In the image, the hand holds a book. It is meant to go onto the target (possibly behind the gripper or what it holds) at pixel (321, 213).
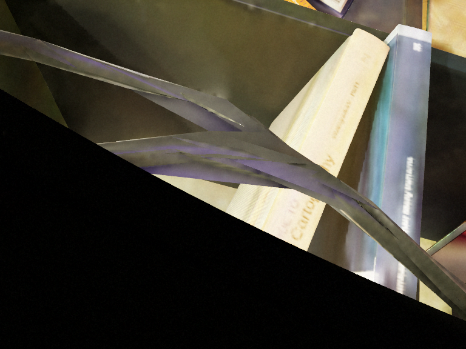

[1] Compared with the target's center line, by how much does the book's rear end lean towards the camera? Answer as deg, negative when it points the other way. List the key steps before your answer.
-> If it were straight, the book would be seen about 76° from end-on
It's seen about 75° from end-on
Its rear end leans 76 - 75 = 1° towards the camera, so its leading end points away from the camera
So: +1
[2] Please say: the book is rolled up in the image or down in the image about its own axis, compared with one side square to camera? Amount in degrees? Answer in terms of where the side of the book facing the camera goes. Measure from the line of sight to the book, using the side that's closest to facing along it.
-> Up, 17°
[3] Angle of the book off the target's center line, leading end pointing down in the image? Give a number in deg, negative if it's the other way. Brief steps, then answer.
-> Leading end at [276, 221]
20 mm back along its center line: [254, 208]
If it were straight, that would be at [251, 215]
The difference has a component of 6.7 px up in the image
At about 1.31 px/mm, that's 6.7 / 1.31 = 5.1 mm
Its rear end leans asin(5.1 / 20) = 15° that way, so its leading end points down in the image
So: +15
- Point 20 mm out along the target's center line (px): [298, 207]
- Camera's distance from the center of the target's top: 30.2 cm
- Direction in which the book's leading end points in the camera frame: [0.86, 0.50, 0.09]
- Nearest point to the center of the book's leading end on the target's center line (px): [279, 202]
